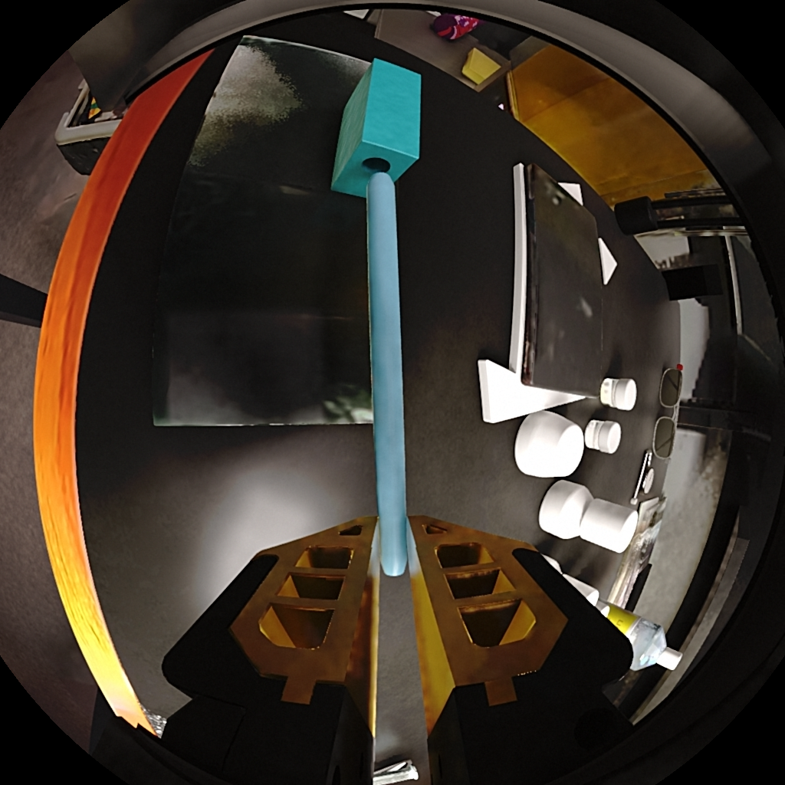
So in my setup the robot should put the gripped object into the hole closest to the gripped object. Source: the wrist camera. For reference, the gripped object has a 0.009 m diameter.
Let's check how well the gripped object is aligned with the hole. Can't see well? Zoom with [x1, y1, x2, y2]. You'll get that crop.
[280, 80, 440, 240]
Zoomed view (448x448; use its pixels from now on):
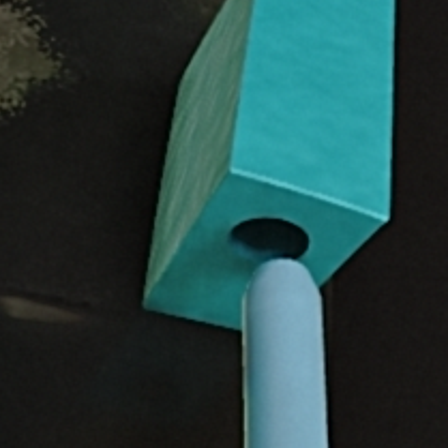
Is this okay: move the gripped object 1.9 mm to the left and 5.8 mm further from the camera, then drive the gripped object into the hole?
Not yet. Tilt the gripped object's back end 5 deg to the left and 6 deg further from the camera, pivoting on its leading end. Then make that move, and push it straight in.
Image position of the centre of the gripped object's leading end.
(280, 277)
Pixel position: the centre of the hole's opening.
(268, 241)
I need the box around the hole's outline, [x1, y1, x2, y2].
[227, 217, 309, 262]
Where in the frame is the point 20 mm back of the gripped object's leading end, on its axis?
(284, 410)
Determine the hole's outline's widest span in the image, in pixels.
82 px
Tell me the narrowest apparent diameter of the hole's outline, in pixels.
45 px
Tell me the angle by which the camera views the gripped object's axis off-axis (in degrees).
50 deg
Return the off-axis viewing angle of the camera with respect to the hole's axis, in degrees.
54 deg
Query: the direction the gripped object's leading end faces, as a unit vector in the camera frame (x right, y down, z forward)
[-0.04, -1.00, 0.05]
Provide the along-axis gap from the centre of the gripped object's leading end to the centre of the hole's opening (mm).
9.8 mm
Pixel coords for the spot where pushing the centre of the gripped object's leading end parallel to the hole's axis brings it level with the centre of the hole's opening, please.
(286, 216)
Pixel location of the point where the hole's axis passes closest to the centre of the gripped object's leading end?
(263, 300)
